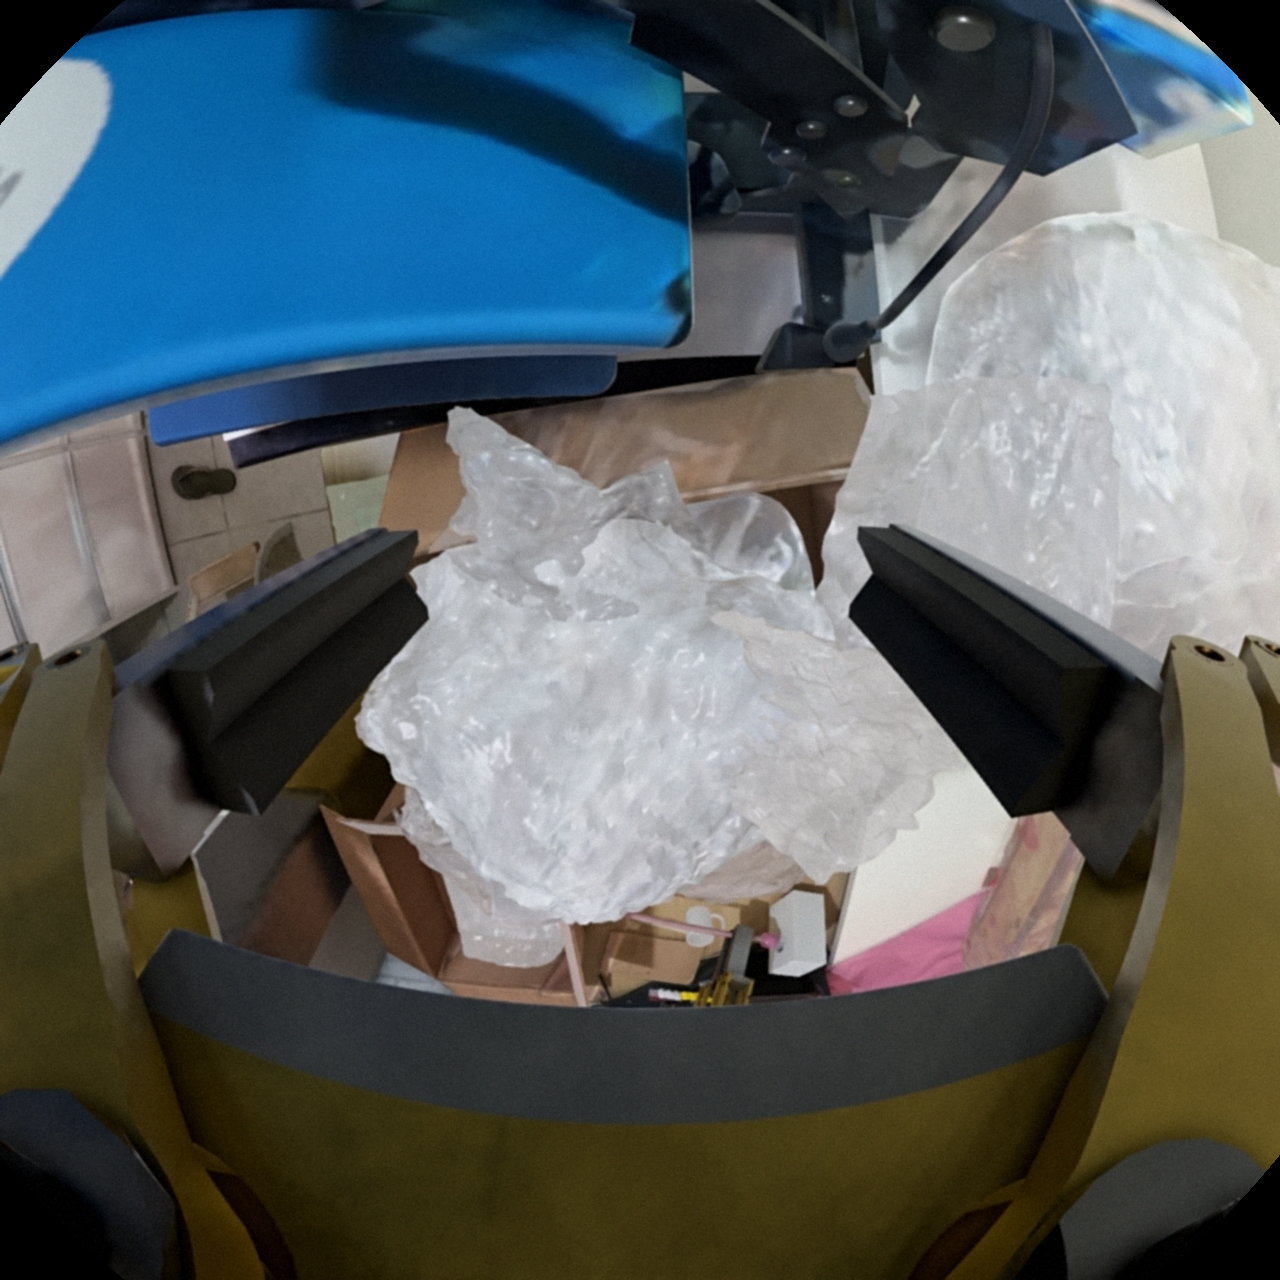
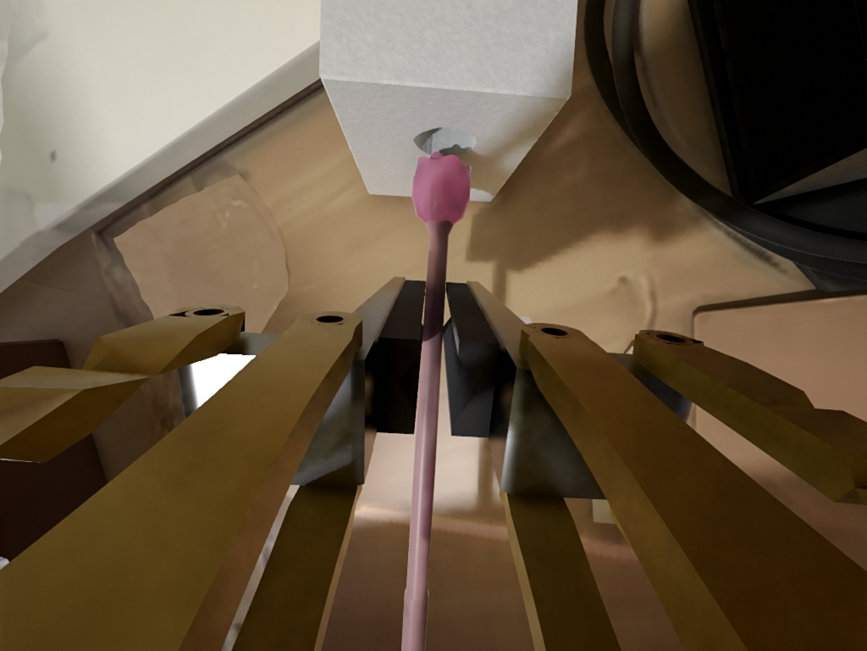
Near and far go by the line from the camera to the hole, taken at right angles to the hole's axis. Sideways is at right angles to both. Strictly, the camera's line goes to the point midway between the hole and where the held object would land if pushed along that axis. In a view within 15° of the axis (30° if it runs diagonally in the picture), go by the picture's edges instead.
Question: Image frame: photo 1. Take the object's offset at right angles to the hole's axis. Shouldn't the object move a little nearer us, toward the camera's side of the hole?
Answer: Yes
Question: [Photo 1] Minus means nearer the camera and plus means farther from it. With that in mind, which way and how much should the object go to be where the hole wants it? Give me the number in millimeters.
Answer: -1 mm
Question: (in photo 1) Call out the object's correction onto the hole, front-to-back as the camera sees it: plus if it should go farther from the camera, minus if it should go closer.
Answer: -1 mm
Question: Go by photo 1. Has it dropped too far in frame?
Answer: No
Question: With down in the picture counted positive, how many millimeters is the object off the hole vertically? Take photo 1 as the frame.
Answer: -3 mm
